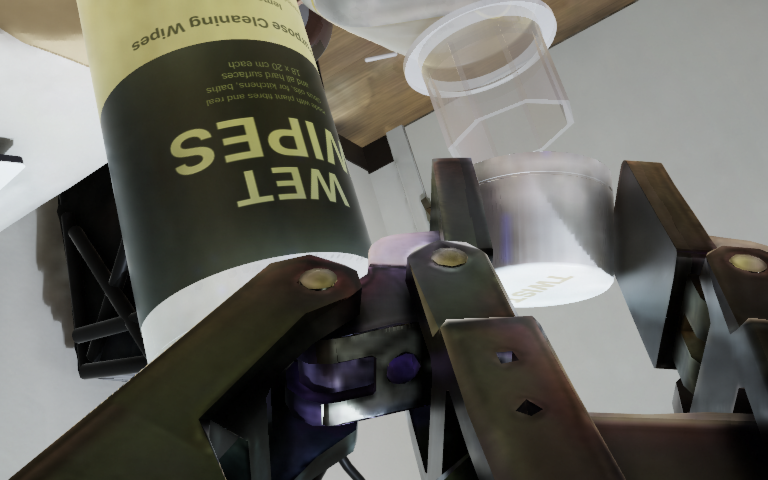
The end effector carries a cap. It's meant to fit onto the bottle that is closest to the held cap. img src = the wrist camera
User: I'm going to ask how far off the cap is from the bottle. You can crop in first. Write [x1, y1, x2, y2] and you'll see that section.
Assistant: [350, 30, 690, 370]
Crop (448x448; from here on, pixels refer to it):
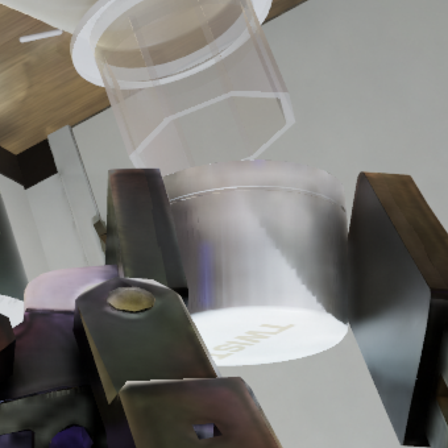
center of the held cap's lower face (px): (236, 203)
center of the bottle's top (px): (214, 138)
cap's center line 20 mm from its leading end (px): (244, 329)
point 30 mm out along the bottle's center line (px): (282, 318)
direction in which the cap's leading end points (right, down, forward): [-0.01, -0.94, 0.33]
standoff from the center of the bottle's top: 9 mm
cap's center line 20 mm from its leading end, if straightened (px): (281, 322)
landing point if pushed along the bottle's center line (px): (216, 152)
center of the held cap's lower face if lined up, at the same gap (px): (234, 191)

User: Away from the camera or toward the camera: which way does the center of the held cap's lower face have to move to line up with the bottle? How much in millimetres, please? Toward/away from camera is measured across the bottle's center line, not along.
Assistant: toward, 5 mm

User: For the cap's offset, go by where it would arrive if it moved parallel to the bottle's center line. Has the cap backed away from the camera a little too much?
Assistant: Yes

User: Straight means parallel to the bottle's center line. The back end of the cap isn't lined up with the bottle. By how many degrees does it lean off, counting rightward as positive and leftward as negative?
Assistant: -15°

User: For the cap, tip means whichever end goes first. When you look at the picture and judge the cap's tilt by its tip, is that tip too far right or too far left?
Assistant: The tip is too far right.
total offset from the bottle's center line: 5 mm
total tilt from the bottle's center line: 15 degrees
